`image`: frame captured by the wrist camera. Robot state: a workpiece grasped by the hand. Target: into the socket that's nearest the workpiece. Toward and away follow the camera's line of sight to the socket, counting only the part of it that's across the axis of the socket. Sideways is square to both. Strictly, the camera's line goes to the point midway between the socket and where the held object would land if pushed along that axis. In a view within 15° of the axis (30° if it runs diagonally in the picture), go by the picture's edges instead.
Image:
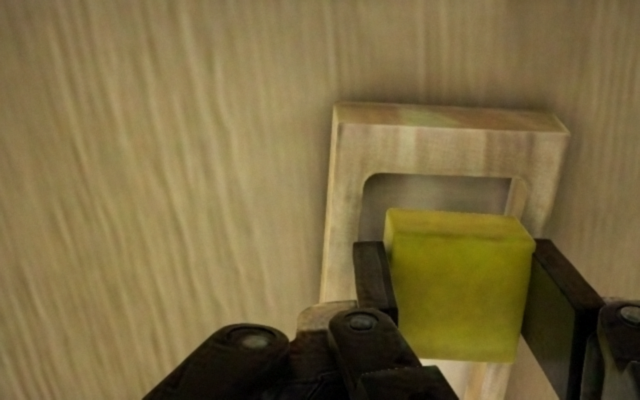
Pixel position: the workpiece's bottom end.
(443, 269)
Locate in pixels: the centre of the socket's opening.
(436, 245)
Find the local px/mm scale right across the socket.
4.1
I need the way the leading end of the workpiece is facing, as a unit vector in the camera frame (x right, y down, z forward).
[-0.01, -0.32, 0.95]
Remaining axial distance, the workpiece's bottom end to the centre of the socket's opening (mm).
5.1 mm
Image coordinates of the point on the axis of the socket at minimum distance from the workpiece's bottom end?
(440, 256)
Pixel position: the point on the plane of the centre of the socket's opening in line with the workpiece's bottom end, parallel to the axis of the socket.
(439, 257)
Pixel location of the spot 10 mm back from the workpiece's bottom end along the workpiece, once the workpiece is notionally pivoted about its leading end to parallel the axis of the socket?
(452, 294)
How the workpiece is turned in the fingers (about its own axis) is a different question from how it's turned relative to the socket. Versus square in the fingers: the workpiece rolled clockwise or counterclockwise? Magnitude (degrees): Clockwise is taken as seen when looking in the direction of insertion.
5 deg clockwise
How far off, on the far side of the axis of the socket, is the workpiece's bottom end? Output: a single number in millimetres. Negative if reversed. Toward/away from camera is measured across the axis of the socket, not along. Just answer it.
4.0
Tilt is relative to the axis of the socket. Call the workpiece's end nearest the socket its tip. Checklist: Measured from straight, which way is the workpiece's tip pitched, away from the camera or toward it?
The tip is pitched 11° away from the camera.
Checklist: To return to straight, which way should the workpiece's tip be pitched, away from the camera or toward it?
The tip should be pitched 11° toward the camera.
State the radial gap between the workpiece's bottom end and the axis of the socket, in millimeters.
4.0
